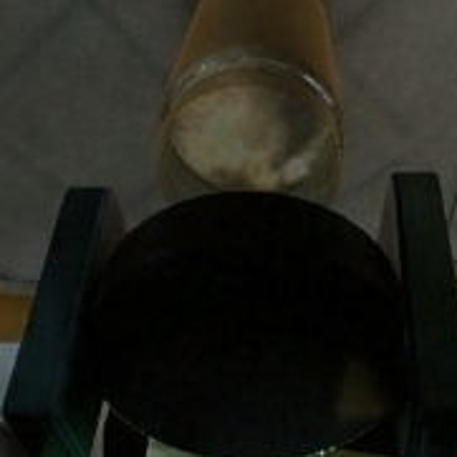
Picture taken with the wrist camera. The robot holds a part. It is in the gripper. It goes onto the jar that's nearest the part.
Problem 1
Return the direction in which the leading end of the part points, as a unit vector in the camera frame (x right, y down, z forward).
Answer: [0.02, -0.56, 0.83]

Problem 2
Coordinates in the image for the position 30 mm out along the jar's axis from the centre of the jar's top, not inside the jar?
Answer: (237, 274)

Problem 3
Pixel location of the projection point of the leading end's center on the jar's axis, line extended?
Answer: (235, 298)

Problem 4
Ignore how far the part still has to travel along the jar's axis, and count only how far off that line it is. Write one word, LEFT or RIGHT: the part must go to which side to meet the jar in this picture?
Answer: LEFT

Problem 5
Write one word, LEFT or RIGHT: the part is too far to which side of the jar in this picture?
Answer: RIGHT

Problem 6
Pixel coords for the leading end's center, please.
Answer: (250, 310)

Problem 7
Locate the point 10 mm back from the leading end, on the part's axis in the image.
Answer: (247, 365)

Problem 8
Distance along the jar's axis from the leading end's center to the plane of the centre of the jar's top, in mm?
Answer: 35 mm

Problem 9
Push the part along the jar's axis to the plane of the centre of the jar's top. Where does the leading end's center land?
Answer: (259, 182)

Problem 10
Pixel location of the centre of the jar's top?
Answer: (248, 172)

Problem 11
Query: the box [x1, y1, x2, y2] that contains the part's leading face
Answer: [102, 188, 399, 403]

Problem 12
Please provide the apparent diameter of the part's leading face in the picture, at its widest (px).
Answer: 299 px

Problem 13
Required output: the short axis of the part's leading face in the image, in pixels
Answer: 214 px

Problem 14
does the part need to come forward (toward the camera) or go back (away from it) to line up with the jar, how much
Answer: forward, 2 mm

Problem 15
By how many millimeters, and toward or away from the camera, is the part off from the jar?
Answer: 2 mm away from the camera.

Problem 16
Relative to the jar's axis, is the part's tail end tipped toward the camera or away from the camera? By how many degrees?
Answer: away, 3°

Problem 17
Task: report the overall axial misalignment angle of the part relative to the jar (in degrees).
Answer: 3°
